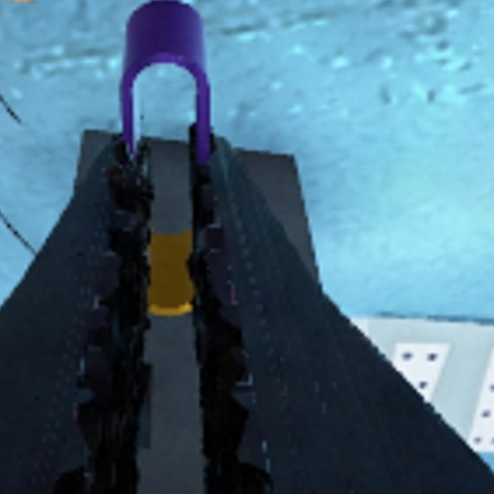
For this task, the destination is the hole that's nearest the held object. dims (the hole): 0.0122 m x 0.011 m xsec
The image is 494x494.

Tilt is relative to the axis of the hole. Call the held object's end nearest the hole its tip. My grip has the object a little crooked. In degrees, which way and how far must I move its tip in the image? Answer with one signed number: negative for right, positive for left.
10°
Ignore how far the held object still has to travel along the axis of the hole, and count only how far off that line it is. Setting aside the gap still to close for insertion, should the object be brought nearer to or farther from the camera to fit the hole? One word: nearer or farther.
farther
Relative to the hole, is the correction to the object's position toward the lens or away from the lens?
Away from the lens
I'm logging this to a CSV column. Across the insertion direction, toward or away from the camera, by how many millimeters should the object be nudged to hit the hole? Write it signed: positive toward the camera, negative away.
-2.4
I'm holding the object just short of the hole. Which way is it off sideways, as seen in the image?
Right.
